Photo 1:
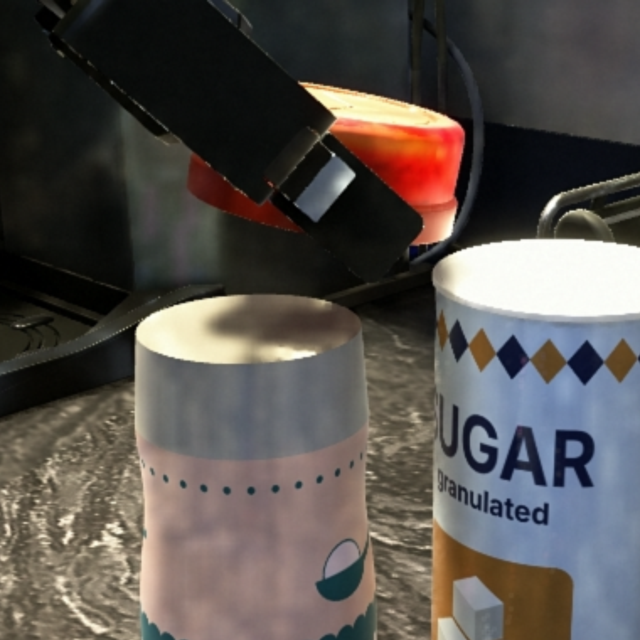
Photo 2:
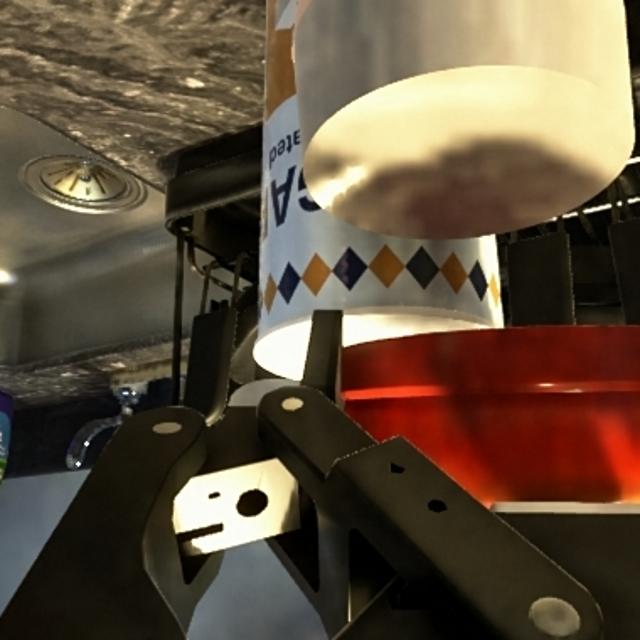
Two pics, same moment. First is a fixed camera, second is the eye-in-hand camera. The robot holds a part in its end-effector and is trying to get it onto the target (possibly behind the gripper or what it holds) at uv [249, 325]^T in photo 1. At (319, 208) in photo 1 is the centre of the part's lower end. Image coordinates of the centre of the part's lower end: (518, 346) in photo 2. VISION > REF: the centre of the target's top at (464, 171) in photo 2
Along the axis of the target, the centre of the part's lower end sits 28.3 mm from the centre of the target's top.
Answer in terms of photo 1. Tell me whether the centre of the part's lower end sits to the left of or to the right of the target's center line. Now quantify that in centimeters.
2.04 cm right
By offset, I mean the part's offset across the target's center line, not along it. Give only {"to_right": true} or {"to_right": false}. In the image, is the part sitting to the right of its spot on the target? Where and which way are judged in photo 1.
{"to_right": true}
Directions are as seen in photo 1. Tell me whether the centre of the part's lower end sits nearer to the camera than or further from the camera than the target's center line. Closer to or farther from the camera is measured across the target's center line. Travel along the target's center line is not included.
further
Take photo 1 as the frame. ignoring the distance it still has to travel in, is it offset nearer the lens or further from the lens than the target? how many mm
further from the lens, 17.5 mm
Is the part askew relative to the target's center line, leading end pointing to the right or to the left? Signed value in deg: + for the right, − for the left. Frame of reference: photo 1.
-10
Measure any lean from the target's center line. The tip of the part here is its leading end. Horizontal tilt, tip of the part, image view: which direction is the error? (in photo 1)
Left
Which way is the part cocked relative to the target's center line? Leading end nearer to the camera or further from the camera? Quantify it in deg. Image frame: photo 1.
2° nearer
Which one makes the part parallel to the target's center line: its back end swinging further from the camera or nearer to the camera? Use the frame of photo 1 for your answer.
nearer
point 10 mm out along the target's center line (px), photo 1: (247, 290)
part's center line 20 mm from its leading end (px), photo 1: (331, 138)
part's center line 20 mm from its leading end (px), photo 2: (523, 443)
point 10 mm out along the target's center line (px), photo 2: (468, 218)
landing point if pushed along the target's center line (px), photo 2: (506, 225)
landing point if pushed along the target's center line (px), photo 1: (321, 304)
